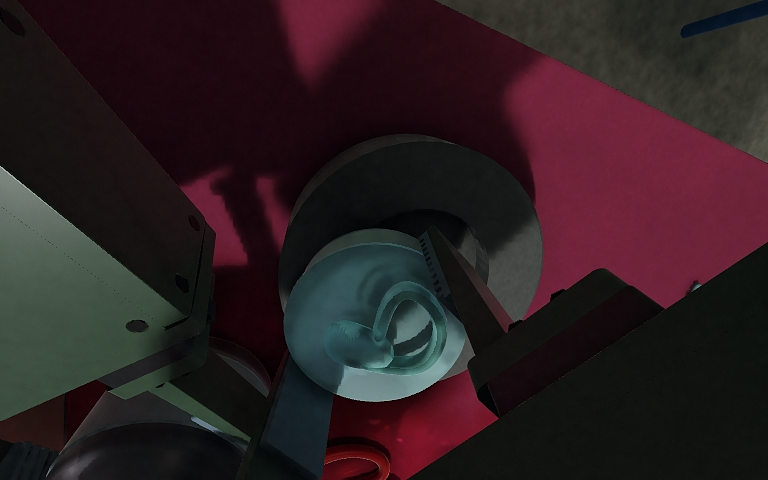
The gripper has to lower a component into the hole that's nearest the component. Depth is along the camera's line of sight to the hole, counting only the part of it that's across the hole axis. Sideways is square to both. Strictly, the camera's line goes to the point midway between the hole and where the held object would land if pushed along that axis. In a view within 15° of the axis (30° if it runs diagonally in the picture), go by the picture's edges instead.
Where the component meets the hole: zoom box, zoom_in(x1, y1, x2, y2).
zoom_in(130, 30, 550, 450)
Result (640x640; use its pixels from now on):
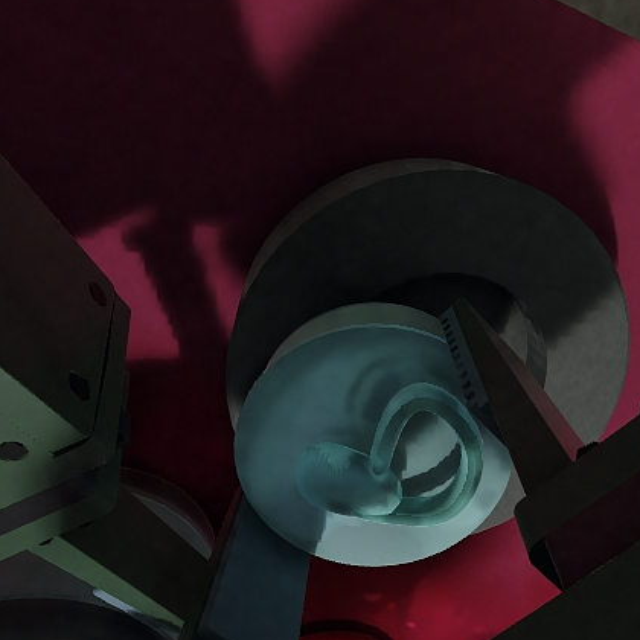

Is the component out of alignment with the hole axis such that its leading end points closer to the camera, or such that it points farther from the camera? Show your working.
Leading end at (374, 410)
30 mm back along its center line: (375, 477)
If it were straight, that would be at (393, 477)
The difference has a component of 6.3 px closer to the camera
At about 3.62 px/mm, that's 6.3 / 3.62 = 1.7 mm
Its back end leans asin(1.7 / 30) = 3° that way, so its leading end points farther from the camera
=> farther

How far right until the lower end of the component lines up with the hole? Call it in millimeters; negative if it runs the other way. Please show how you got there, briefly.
Leading end at (374, 410), hole at (438, 382)
Gap along the axis ≈ 6.9 mm
Pushed straight in, it lands at (371, 398)
Its miss has a component of 68.5 px left
Scale that way ≈ 3.46 px/mm
Offset = 68.5 / 3.46 = 19.8 mm
=> +19.8

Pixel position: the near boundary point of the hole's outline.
(401, 281)

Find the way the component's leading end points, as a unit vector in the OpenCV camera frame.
[-0.02, -0.35, 0.94]
